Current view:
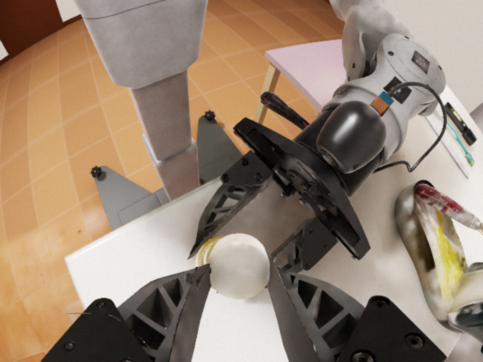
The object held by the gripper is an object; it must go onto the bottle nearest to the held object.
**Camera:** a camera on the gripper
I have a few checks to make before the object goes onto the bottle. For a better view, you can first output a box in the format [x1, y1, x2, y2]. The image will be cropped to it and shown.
[180, 200, 300, 320]
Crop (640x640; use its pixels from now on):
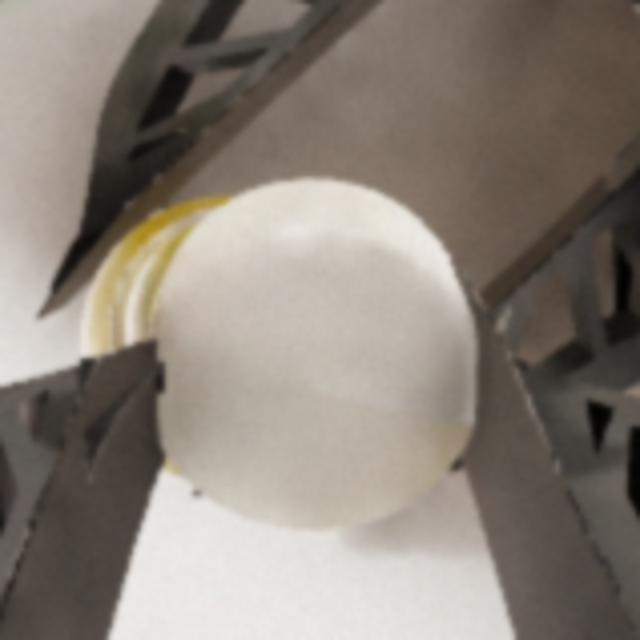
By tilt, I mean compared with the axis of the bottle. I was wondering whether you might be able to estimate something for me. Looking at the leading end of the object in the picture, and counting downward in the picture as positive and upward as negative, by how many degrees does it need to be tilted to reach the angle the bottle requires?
+24°
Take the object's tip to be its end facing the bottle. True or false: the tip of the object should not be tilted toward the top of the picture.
True
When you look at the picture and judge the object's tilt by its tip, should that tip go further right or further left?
The tip should go further left.
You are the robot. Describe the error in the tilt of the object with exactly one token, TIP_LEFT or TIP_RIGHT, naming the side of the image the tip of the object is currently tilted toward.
TIP_RIGHT
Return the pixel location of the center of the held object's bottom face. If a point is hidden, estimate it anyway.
(310, 325)
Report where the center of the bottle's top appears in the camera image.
(254, 331)
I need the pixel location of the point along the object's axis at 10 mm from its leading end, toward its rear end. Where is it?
(312, 362)
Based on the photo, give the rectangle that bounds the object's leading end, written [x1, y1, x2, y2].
[156, 178, 463, 460]
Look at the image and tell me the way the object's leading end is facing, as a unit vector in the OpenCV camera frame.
[-0.03, -0.01, 1.00]
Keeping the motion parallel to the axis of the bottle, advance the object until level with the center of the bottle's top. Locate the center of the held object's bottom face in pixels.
(297, 331)
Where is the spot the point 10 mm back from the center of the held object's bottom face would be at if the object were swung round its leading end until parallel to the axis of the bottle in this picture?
(323, 319)
